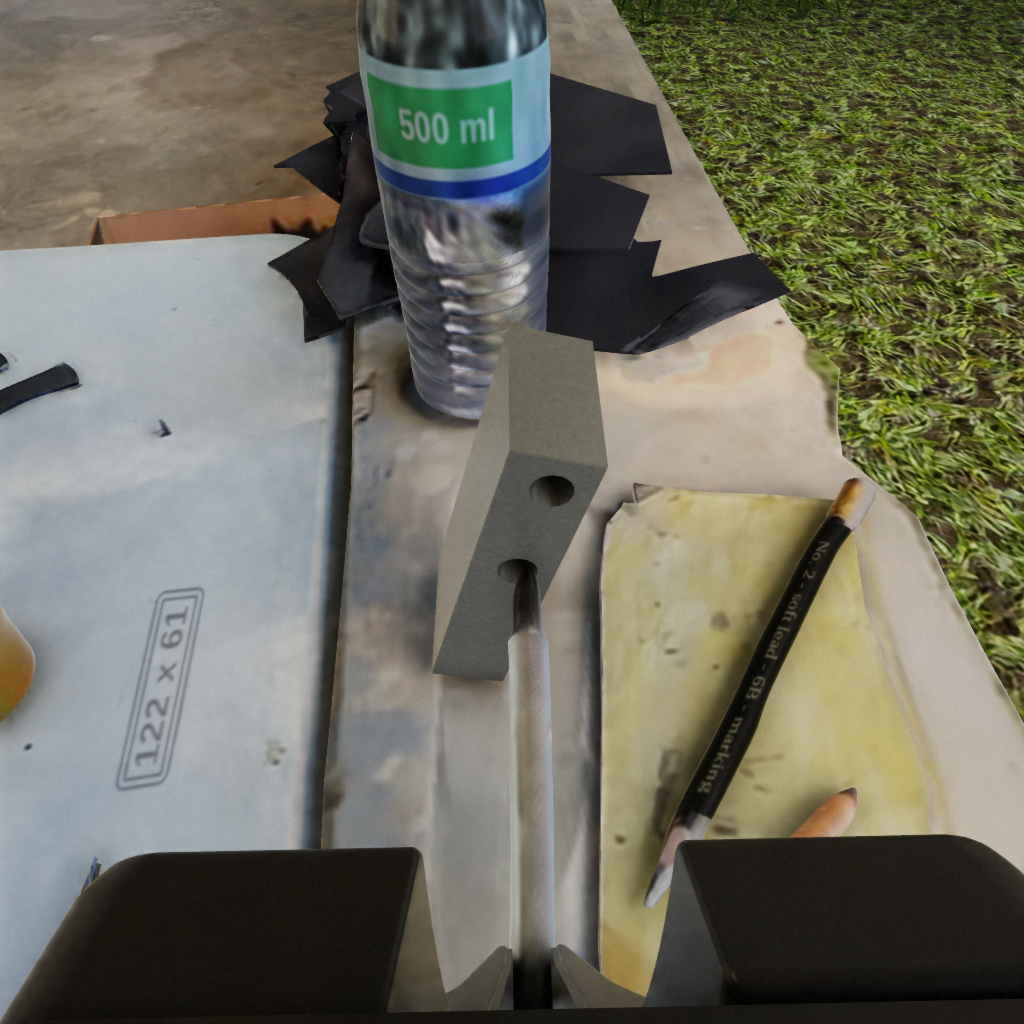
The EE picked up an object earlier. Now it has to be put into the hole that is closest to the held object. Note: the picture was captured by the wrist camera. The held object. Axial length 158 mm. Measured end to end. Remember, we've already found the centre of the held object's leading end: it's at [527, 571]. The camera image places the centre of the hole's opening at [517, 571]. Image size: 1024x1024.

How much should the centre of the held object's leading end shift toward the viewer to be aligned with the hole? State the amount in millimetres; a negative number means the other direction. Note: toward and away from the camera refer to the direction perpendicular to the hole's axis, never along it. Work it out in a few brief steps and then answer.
Leading end at [527, 571], hole at [517, 571]
Gap along the axis ≈ 1.7 mm
Pushed straight in, it lands at [527, 566]
Its miss has a component of 4.7 px toward the viewer
Scale that way ≈ 2.23 px/mm
Offset = 4.7 / 2.23 = 2.1 mm
Final answer: -2.1
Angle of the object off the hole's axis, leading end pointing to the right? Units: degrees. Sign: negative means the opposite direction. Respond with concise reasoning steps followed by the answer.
Leading end at [527, 571]
50 mm back along its center line: [528, 743]
If it were straight, that would be at [532, 749]
The difference has a component of 4.2 px to the left
At about 4.46 px/mm, that's 4.2 / 4.46 = 0.9 mm
Its tail end leans asin(0.9 / 50) = 1° that way, so its leading end points to the right
Final answer: 1
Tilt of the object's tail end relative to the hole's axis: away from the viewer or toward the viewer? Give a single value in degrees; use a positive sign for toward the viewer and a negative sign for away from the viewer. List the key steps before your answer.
If it were straight, the object would be seen about 53° from end-on
It's seen about 50° from end-on
Its tail end leans 53 - 50 = 3° toward the viewer, so its leading end points away from the viewer
Final answer: 3
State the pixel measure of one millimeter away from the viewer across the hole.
2.2
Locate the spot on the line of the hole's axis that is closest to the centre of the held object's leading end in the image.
[517, 576]
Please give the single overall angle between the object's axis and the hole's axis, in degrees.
4 degrees
